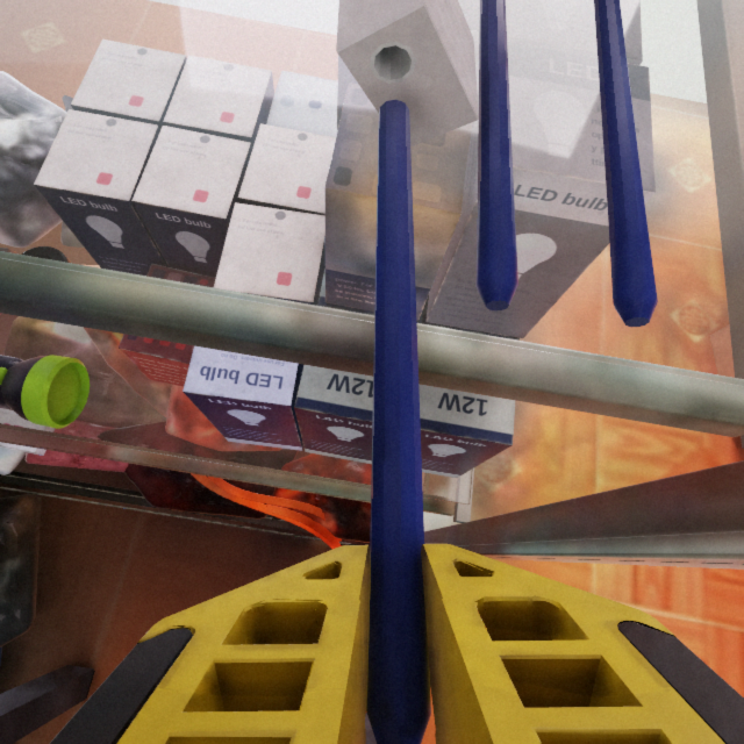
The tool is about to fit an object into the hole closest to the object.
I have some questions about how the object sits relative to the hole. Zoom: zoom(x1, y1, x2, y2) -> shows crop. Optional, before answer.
zoom(300, 20, 530, 250)
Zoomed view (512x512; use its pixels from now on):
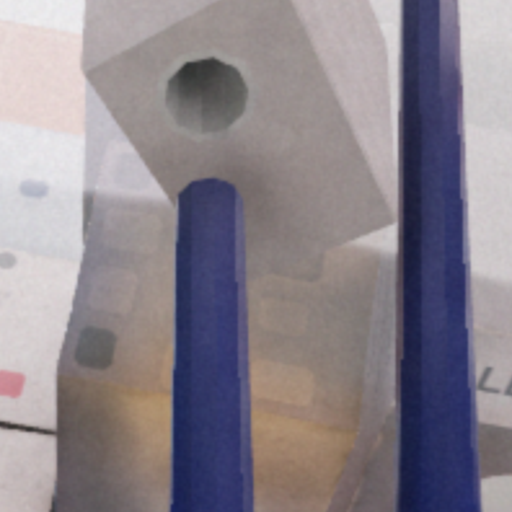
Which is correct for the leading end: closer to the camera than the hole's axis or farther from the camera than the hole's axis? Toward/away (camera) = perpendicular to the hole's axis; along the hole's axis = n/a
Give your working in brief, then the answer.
Leading end at [209, 206], hole at [206, 97]
Gap along the axis ≈ 9.5 mm
Pushed straight in, it lands at [209, 144]
Its miss has a component of 47.3 px farther from the camera
Scale that way ≈ 7.69 px/mm
Offset = 47.3 / 7.69 = 6.2 mm
Answer: Farther
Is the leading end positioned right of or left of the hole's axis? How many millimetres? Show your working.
Leading end at [209, 206], hole at [206, 97]
Gap along the axis ≈ 9.5 mm
Pushed straight in, it lands at [209, 144]
Its miss has a component of 3.8 px right
Scale that way ≈ 8.66 px/mm
Offset = 3.8 / 8.66 = 0.4 mm
Answer: Right, 0.4 mm
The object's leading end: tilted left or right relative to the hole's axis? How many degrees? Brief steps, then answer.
Leading end at [209, 206]
30 mm back along its center line: [210, 420]
If it were straight, that would be at [207, 423]
The difference has a component of 3.5 px right
At about 9.43 px/mm, that's 3.5 / 9.43 = 0.4 mm
Its back end leans asin(0.4 / 30) = 1° that way, so its leading end points left
Answer: Left, 1°
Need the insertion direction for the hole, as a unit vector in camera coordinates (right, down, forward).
[0.02, -0.94, 0.34]
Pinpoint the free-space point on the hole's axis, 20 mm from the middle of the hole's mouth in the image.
[204, 234]
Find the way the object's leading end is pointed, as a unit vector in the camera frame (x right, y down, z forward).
[0.01, -0.94, 0.35]
